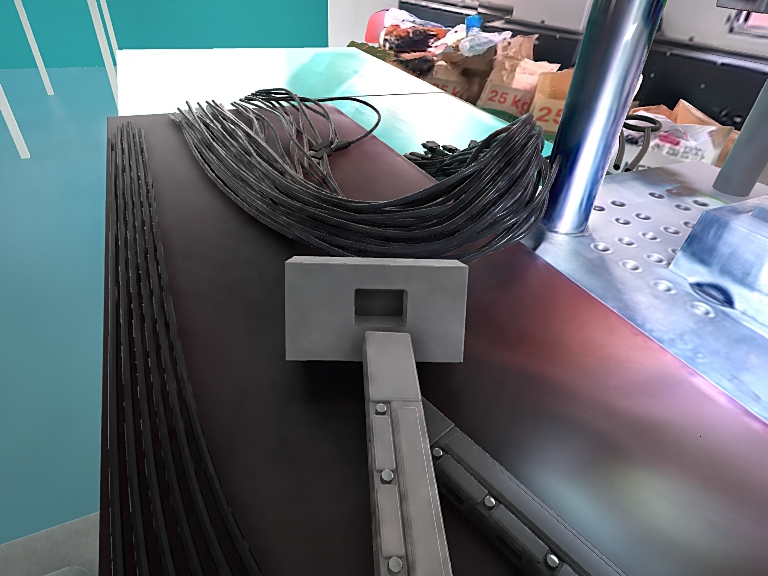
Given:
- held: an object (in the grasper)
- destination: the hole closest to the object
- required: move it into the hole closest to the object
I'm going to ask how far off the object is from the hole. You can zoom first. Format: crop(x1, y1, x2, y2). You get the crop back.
crop(250, 260, 520, 530)
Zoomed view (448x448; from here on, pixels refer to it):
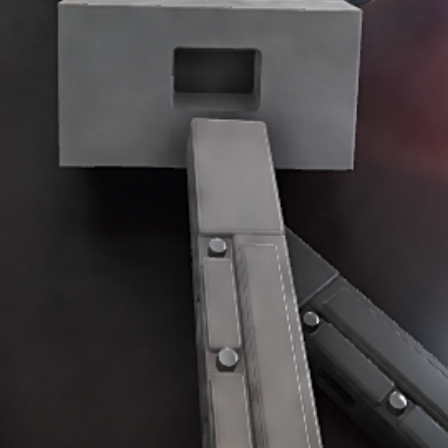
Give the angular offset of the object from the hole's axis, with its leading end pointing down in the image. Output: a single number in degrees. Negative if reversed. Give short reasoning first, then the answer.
Leading end at (225, 135)
50 mm back along its center line: (247, 326)
If it were straight, that would be at (238, 217)
The difference has a component of 125.4 px down in the image
At about 5.18 px/mm, that's 125.4 / 5.18 = 24.2 mm
Its rear end leans asin(24.2 / 50) = 29° that way, so its leading end points up in the image
So: -29
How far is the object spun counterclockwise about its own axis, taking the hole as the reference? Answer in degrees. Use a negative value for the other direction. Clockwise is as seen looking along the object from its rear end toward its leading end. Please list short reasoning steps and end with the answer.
Across its leading end, its midline runs from (188, 133) to (262, 137)
Matched to the hole, that would run from (187, 136) to (262, 134)
So it's rolled about 5° clockwise
So: -5
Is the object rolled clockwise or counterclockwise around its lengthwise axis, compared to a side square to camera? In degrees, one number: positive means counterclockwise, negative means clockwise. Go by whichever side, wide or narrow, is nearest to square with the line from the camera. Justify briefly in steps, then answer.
Across its leading end, its midline runs from (188, 133) to (262, 137)
Square to the camera, that would run from (188, 139) to (262, 131)
So it's rolled about 13° clockwise
So: -13
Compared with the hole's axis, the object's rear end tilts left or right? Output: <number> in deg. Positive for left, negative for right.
-3
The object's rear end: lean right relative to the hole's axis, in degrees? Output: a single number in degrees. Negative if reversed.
3
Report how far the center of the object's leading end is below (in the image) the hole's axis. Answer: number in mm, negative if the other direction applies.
13.0
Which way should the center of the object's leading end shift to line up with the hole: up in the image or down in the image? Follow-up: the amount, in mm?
Up, 13.0 mm
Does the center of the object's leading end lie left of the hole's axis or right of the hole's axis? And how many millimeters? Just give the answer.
Right, 2.0 mm
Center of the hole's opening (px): (216, 79)
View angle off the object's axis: 46°
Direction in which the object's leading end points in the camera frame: [-0.08, -0.62, 0.78]
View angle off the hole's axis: 12°
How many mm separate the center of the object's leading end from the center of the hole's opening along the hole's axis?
Unclear from nearly end-on: roughly 0 to 14 mm. A side view would help.
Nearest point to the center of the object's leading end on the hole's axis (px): (216, 82)
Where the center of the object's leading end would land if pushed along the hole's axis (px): (224, 131)
